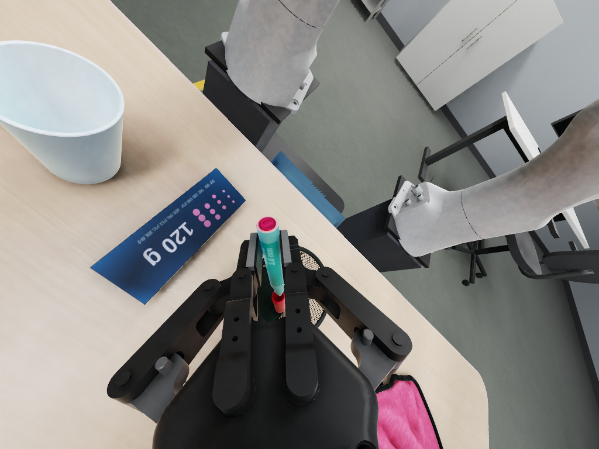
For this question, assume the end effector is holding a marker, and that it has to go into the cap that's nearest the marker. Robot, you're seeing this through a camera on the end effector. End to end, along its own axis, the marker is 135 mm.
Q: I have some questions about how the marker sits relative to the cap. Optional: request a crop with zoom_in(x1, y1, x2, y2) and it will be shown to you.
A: zoom_in(230, 260, 330, 360)
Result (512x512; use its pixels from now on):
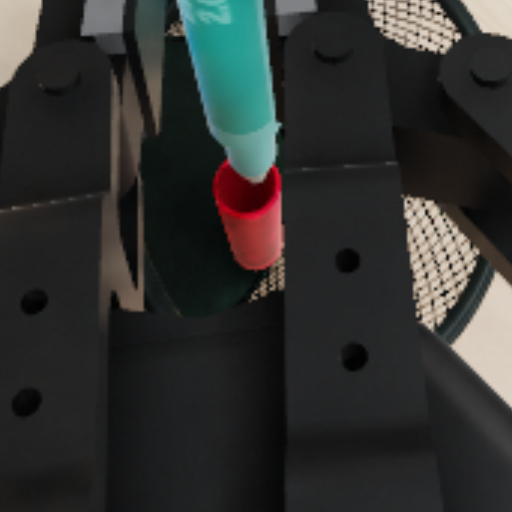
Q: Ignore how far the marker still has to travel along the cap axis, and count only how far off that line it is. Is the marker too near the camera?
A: Yes
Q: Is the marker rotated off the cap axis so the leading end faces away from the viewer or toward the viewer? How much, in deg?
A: 0 deg
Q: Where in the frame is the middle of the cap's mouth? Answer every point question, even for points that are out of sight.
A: (246, 184)
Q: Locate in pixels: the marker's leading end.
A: (256, 177)
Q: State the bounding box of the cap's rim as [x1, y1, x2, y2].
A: [218, 156, 275, 212]
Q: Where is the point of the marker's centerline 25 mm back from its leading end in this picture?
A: (249, 134)
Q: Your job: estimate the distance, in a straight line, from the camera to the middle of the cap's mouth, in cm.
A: 27.2 cm
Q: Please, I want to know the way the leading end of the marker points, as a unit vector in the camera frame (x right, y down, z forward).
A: [0.00, 0.64, 0.77]
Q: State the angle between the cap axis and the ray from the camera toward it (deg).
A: 22 deg
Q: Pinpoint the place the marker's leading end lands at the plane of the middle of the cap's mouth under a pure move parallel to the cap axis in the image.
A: (258, 188)
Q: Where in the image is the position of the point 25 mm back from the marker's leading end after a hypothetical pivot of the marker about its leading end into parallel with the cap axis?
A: (250, 133)
